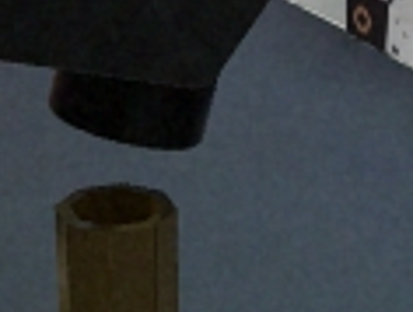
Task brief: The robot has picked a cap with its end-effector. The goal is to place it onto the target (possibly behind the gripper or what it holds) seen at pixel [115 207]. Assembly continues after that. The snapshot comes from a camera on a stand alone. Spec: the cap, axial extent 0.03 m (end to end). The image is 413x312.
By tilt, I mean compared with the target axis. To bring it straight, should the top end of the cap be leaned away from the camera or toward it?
Lean it 8 degrees toward the camera.
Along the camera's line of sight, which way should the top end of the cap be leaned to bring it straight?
Toward the camera
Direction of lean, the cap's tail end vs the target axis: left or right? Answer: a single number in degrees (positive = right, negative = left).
15
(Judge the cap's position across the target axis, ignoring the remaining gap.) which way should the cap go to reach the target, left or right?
left
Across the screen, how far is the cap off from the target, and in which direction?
1 mm to the right
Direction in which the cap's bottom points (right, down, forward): [-0.26, 0.93, 0.27]
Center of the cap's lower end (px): (123, 127)
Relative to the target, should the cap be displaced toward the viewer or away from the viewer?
Toward the viewer
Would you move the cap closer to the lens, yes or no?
Yes
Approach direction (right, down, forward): [-0.02, 0.90, 0.44]
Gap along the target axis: 6 mm
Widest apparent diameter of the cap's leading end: 160 px
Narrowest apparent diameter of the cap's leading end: 37 px
